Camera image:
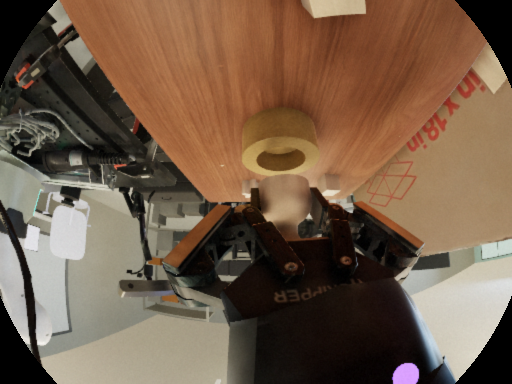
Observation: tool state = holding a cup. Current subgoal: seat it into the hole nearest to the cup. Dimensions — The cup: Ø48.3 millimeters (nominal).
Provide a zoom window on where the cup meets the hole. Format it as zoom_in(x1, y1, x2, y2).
zoom_in(160, 70, 360, 270)
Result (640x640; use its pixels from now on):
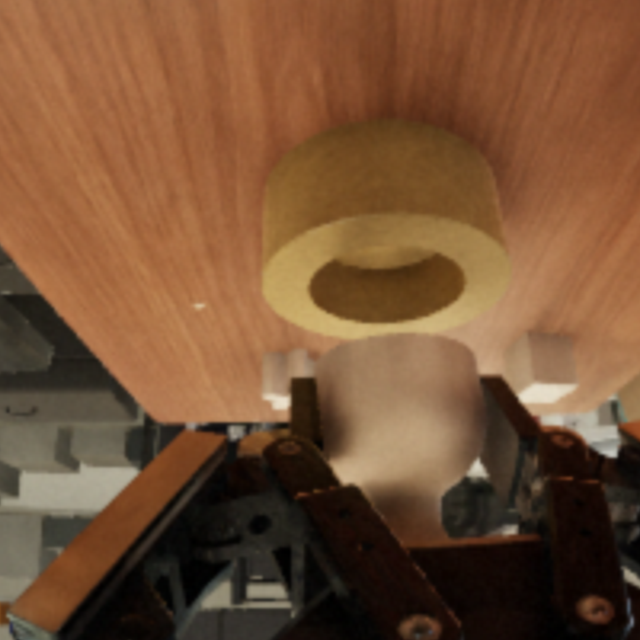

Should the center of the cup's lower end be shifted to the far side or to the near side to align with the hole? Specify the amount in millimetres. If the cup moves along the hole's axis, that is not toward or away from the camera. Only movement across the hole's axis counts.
far side, 12.4 mm

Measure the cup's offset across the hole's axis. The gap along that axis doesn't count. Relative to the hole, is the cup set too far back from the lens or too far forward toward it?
Too far forward toward the lens, 12.4 mm.
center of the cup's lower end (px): (395,367)
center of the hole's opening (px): (387,289)
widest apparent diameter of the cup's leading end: 163 px
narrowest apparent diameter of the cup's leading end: 62 px
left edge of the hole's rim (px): (309,294)
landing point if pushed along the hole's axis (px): (388,269)
